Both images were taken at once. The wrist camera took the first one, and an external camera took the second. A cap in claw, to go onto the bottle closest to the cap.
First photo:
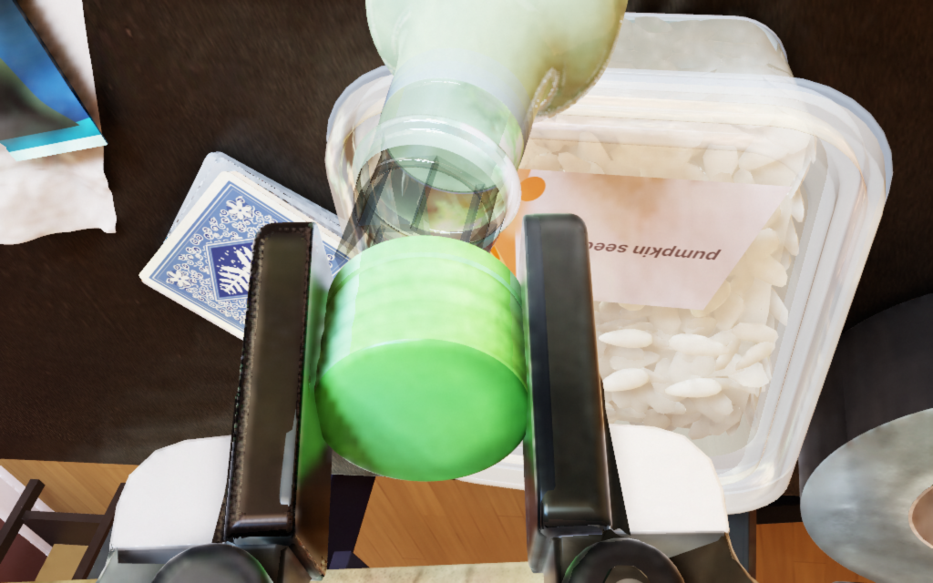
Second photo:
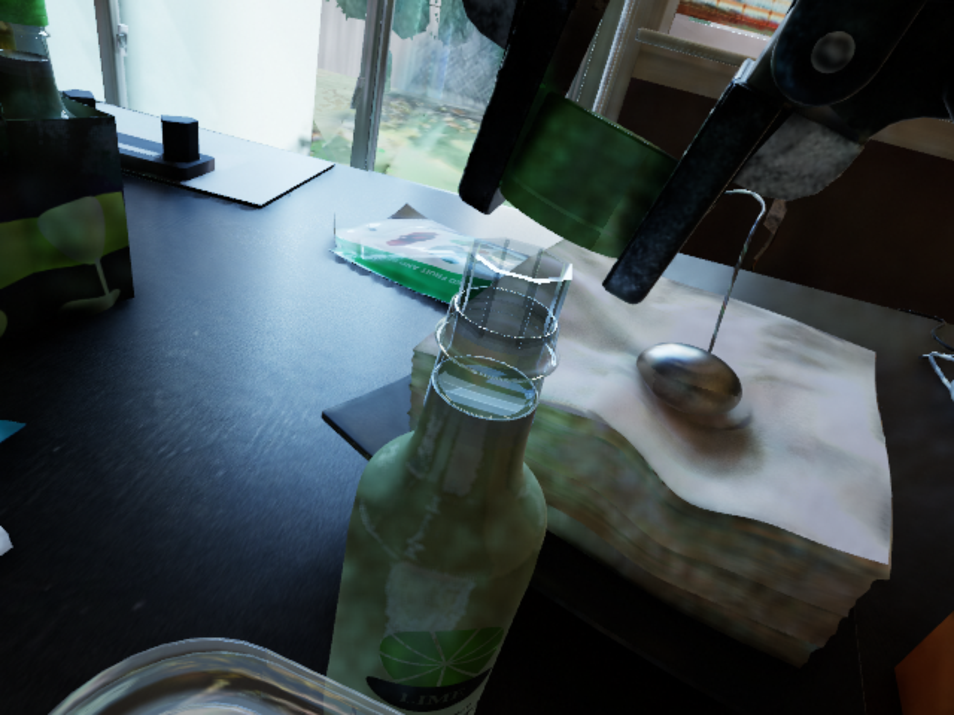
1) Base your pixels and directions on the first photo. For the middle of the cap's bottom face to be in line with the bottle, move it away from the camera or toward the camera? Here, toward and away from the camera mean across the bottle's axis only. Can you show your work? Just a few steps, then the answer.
The first photo: leading end at (427, 311), bottle at (407, 274)
The second photo: leading end at (562, 221), bottle at (521, 258)
Let g be the gap along the axis, d the offset away from the first photo's camera, and s the offset to the right in the first photo
s ≈ 4.0 mm
In the first photo it looks 3.7 mm out along the axis: 0.77 g + 0.64 d - 0.01 s = 3.7
In the second photo it looks 8.2 mm out along the axis: 0.94 g - 0.3 d - 0.15 s = 8.2
Solving: g = 8.1 mm, d = -3.9 mm
So: Away
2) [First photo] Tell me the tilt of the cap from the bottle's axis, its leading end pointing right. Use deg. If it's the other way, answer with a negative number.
-9
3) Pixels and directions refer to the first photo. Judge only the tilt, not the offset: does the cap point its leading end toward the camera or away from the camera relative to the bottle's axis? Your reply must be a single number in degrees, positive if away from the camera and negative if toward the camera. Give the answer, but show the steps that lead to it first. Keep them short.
Leading end at (427, 311)
10 mm back along its center line: (424, 368)
If it were straight, that would be at (408, 373)
The difference has a component of 7.6 px toward the camera
At about 4.64 px/mm, that's 7.6 / 4.64 = 1.6 mm
Its tail end leans asin(1.6 / 10) = 9° that way, so its leading end points away from the camera
So: 9
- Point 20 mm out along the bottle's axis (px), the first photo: (368, 393)
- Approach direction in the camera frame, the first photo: [0.20, -0.74, 0.64]
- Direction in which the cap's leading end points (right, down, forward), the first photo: [0.00, -0.67, 0.74]
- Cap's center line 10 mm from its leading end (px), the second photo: (591, 169)
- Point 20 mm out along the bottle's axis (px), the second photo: (552, 147)
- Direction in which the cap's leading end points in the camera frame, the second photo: [-0.43, 0.79, 0.44]
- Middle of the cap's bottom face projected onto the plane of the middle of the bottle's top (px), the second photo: (549, 263)
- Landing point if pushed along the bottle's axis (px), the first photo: (440, 265)
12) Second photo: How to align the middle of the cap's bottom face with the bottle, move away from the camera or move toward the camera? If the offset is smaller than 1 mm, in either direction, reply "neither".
Toward
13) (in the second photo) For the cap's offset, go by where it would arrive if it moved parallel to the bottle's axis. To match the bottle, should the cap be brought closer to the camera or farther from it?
Closer
